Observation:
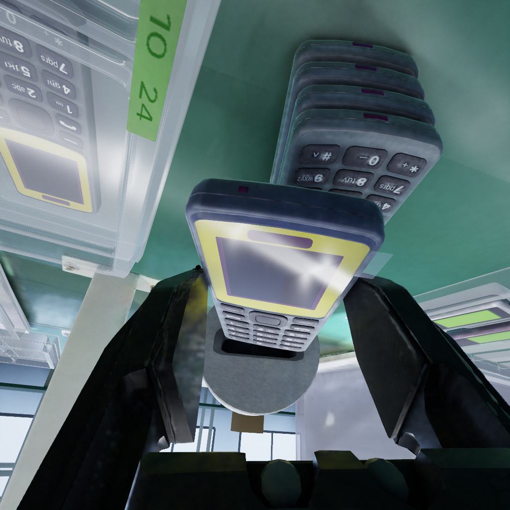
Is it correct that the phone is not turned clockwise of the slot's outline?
No
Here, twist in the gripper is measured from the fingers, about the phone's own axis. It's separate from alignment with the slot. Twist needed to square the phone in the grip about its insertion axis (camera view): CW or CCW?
CCW
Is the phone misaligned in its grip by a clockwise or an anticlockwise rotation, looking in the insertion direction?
Clockwise
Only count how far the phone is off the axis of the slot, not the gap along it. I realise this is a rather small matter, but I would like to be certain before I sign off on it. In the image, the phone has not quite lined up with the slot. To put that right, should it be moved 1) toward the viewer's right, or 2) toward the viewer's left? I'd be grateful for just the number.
2
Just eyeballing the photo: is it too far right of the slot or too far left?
It's too far right.
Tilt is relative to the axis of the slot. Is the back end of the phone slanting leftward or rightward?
It slants leftward.
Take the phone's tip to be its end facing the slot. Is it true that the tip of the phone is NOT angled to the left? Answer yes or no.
yes
